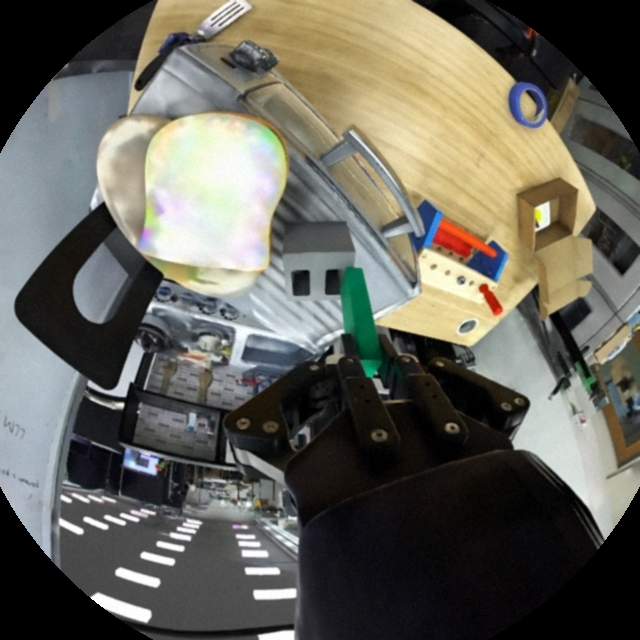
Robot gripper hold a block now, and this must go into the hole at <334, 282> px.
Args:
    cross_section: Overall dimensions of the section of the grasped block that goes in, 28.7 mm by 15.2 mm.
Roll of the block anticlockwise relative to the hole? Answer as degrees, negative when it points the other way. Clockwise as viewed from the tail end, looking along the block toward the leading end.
-7

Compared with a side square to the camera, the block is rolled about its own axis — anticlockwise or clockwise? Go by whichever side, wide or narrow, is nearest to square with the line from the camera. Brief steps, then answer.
Across its leading end, its midline runs from (342, 279) to (359, 280)
Square to the camera, that would run from (342, 281) to (359, 278)
So it's rolled about 20° clockwise
Final answer: clockwise

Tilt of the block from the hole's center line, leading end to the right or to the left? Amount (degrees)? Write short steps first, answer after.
Leading end at (350, 280)
50 mm back along its center line: (358, 324)
If it were straight, that would be at (360, 323)
The difference has a component of 2.5 px to the left
At about 1.36 px/mm, that's 2.5 / 1.36 = 1.8 mm
Its tail end leans asin(1.8 / 50) = 2° that way, so its leading end points to the right
Final answer: right, 2°

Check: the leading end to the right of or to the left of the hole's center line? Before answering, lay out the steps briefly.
Leading end at (350, 280), hole at (334, 282)
Gap along the axis ≈ 0.9 mm
Pushed straight in, it lands at (350, 279)
Its miss has a component of 16.8 px to the right
Scale that way ≈ 1.14 px/mm
Offset = 16.8 / 1.14 = 14.7 mm
Final answer: right

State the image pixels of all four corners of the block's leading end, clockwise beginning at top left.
(345, 266), (363, 268), (355, 292), (339, 291)

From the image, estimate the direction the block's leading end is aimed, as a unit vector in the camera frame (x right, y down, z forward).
[-0.02, -0.76, 0.65]

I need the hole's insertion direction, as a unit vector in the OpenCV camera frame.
[-0.06, -0.75, 0.66]

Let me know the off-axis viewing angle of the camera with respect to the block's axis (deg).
41°

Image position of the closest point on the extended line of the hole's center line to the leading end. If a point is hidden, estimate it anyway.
(334, 283)
